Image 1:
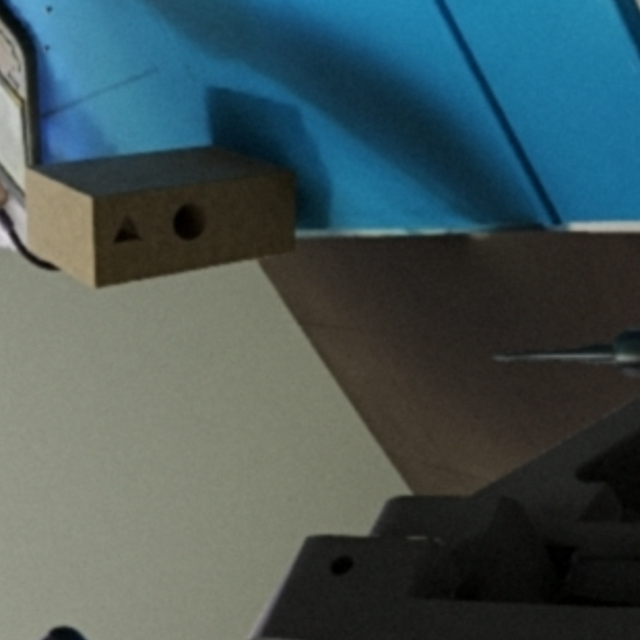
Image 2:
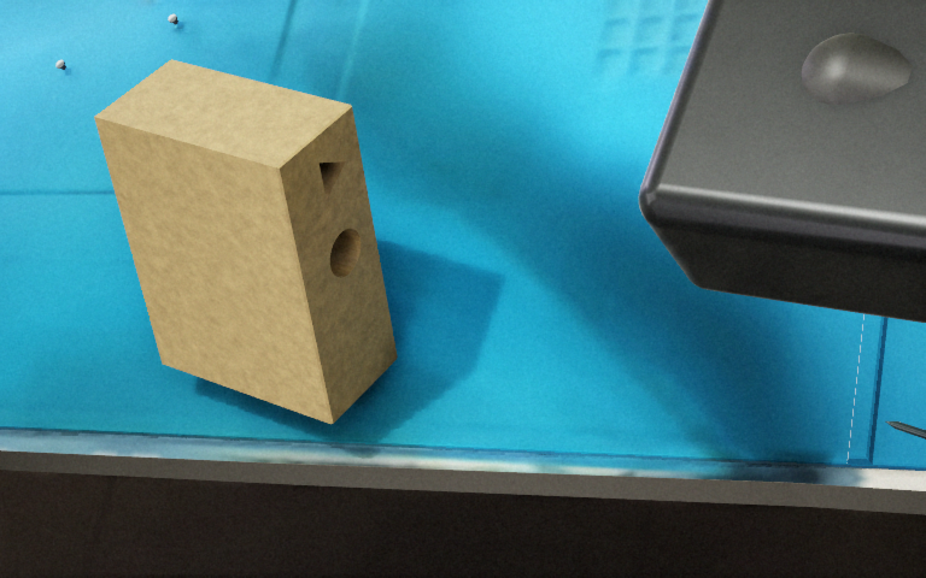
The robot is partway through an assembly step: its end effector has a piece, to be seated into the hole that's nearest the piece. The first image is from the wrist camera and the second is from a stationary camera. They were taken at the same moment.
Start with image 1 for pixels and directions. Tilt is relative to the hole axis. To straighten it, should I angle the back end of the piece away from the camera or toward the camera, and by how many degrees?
Toward the camera, 8 degrees

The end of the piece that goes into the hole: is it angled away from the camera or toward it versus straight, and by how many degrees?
Toward the camera, 8°

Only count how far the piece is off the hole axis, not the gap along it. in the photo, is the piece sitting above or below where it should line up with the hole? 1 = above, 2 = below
2

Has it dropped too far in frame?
Yes

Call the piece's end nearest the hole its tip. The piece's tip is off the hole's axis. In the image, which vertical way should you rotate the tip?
Up
